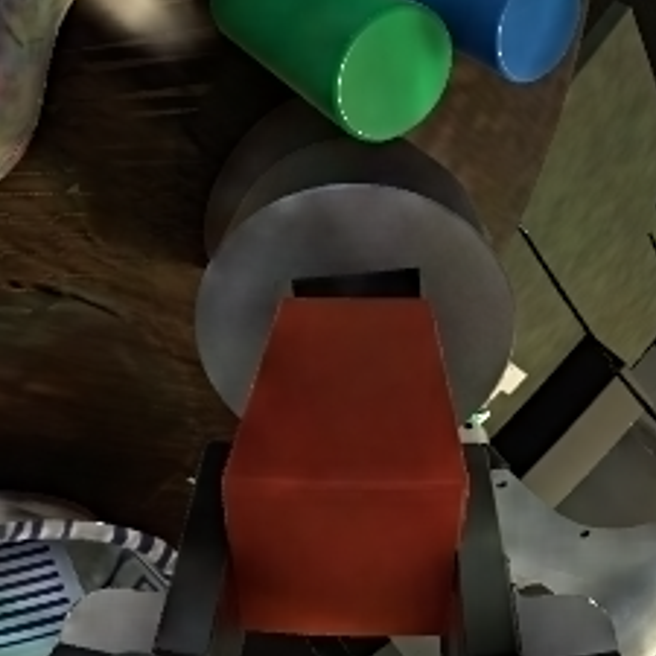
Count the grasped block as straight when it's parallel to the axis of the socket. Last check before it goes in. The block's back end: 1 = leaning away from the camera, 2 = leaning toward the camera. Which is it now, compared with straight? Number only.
2
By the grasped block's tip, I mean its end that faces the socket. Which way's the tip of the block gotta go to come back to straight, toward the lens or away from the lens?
Toward
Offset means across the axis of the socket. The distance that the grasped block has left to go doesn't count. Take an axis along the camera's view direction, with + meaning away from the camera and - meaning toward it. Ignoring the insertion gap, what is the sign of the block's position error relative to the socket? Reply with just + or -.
-
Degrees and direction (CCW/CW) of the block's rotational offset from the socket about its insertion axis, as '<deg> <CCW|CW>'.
6 CW
